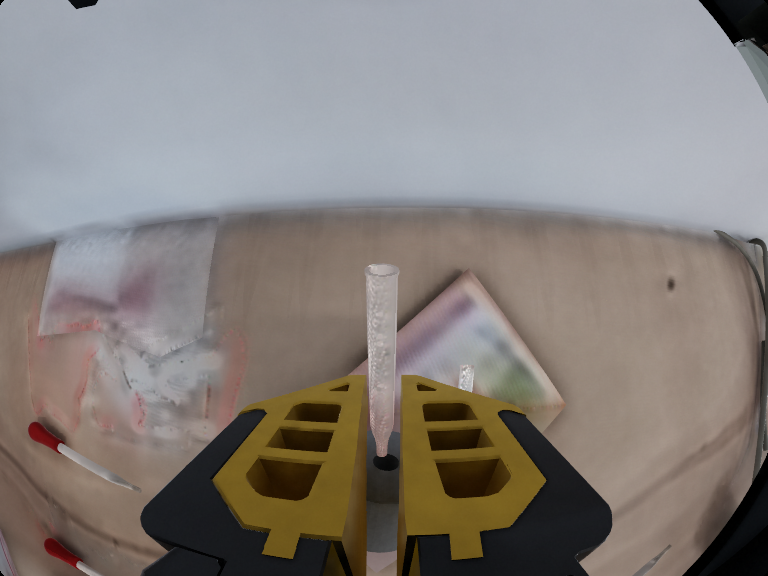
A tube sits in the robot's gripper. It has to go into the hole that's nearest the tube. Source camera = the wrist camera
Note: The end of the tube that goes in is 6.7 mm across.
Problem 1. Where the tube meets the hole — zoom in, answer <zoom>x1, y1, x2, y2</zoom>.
<zoom>310, 350, 450, 490</zoom>
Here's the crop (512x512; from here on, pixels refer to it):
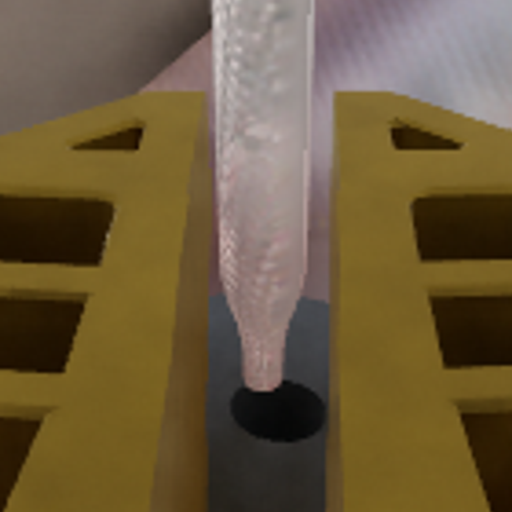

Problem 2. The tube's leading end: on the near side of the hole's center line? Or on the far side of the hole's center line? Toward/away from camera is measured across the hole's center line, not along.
Far side

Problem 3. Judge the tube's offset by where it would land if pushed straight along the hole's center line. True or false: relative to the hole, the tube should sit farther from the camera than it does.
False

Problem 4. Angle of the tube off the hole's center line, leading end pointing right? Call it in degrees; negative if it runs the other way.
5

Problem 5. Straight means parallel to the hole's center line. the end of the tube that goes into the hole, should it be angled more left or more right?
left

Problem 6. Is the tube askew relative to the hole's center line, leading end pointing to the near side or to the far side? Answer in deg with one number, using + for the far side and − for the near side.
14

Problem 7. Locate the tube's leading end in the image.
(263, 376)

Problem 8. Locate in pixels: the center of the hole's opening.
(278, 409)

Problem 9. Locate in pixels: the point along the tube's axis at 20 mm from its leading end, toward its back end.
(263, 224)

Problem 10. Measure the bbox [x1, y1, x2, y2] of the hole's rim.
[229, 378, 327, 442]

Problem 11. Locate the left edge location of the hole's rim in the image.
(229, 401)

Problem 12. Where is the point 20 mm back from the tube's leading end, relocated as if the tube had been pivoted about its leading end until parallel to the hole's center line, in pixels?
(292, 189)

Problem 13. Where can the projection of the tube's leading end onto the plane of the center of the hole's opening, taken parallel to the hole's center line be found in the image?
(259, 396)

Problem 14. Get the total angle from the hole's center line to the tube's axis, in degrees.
15
